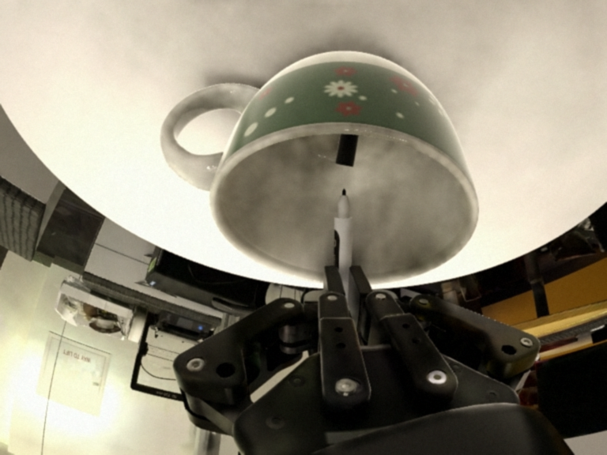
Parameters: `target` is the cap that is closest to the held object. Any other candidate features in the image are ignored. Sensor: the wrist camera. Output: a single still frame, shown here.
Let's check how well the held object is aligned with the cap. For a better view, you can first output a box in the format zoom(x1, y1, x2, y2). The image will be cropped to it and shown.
zoom(280, 140, 400, 260)
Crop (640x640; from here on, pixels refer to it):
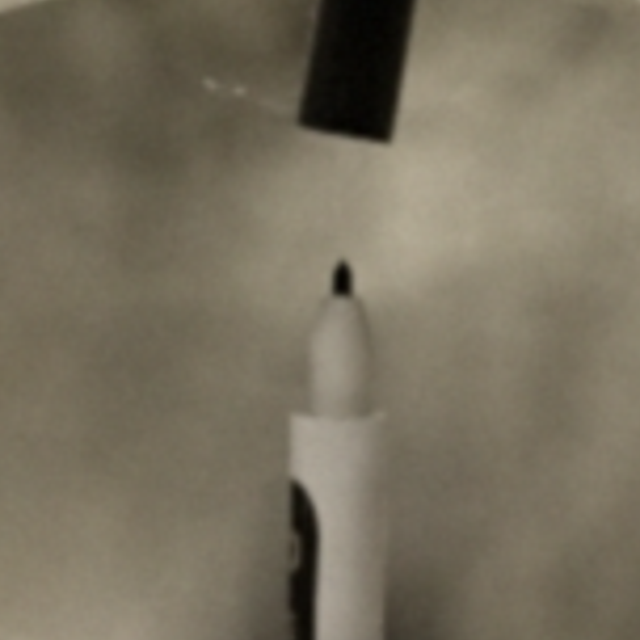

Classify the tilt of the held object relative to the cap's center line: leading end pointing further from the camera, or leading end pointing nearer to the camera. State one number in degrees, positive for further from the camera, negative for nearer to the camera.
4

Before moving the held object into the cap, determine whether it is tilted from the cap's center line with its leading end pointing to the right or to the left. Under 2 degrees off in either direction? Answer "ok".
Left

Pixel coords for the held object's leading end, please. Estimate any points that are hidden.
[342, 257]

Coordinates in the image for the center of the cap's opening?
[342, 136]

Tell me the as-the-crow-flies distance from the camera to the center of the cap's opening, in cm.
16.6 cm

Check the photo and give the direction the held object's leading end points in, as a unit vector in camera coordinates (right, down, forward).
[0.01, -0.99, -0.12]

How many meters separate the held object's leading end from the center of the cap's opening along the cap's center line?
0.0121 m

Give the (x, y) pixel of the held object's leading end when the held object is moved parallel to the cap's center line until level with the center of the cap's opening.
[364, 140]

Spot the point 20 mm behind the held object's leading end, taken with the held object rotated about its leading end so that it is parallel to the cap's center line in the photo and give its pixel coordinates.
[306, 447]
